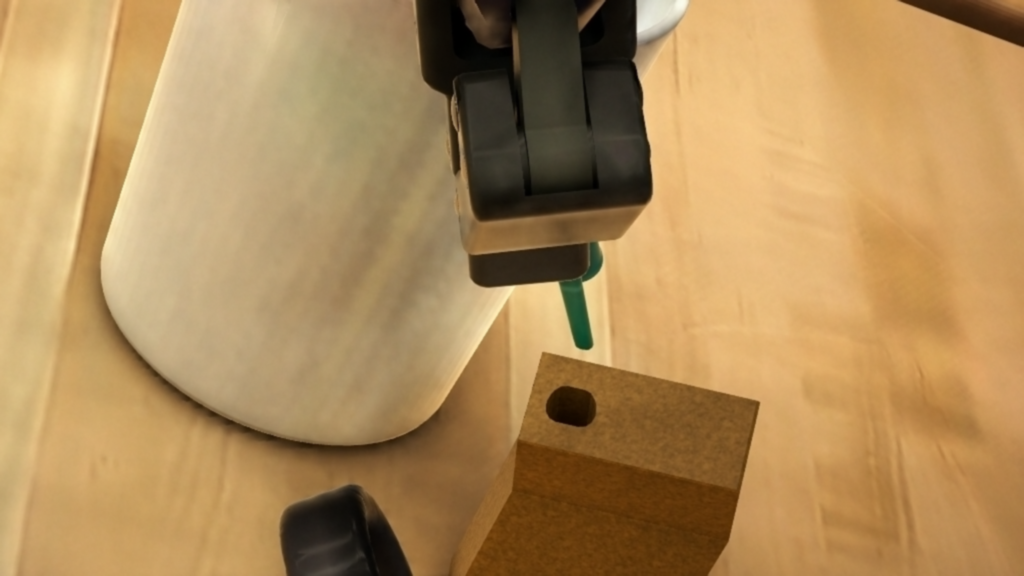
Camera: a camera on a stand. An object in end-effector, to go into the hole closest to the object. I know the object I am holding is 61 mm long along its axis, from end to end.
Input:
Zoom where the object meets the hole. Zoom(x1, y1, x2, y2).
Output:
zoom(460, 230, 690, 460)
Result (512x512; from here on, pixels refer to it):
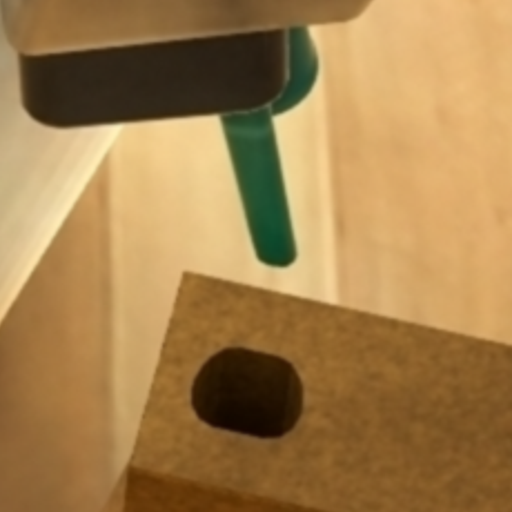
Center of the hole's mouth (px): [248, 392]

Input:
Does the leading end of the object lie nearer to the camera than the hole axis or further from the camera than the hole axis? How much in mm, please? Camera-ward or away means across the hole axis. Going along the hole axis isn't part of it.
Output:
Further, 5.5 mm

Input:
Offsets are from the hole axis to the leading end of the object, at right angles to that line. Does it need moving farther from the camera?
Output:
No.
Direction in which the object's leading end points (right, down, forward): [0.13, 0.54, 0.83]

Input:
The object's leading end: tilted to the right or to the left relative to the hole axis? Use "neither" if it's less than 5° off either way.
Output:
Right

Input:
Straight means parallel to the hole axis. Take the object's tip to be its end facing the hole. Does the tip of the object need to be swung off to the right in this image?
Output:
No.
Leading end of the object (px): [278, 260]

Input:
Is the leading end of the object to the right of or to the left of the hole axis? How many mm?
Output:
Right, 1.0 mm

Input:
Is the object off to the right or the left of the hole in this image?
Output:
The right

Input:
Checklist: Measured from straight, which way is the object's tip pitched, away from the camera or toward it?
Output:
The tip is pitched 3° away from the camera.
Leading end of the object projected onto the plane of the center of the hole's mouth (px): [267, 341]
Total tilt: 11°
